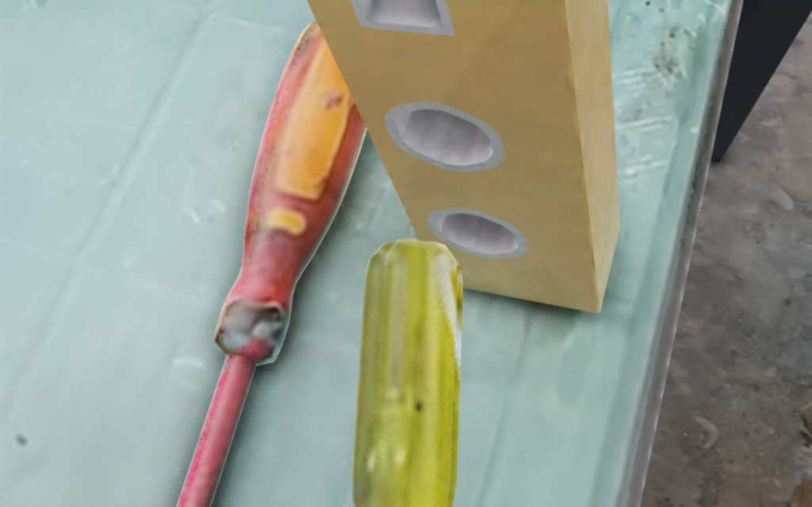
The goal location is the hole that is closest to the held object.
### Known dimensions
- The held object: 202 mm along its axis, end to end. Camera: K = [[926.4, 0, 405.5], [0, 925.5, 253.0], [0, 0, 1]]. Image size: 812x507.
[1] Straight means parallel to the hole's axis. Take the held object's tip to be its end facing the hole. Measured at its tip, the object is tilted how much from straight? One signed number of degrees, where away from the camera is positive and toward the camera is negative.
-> -5.4°
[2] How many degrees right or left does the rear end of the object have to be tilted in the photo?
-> 15.2° left.
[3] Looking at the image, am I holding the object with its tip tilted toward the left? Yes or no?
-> Yes
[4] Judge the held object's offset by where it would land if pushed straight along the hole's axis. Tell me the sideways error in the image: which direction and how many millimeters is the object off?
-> Right, 1.4 mm
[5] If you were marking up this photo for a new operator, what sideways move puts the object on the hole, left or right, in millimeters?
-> Left, 1.4 mm
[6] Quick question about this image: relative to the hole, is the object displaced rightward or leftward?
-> It's displaced rightward.
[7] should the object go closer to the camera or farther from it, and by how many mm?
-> farther from the camera, 9.1 mm
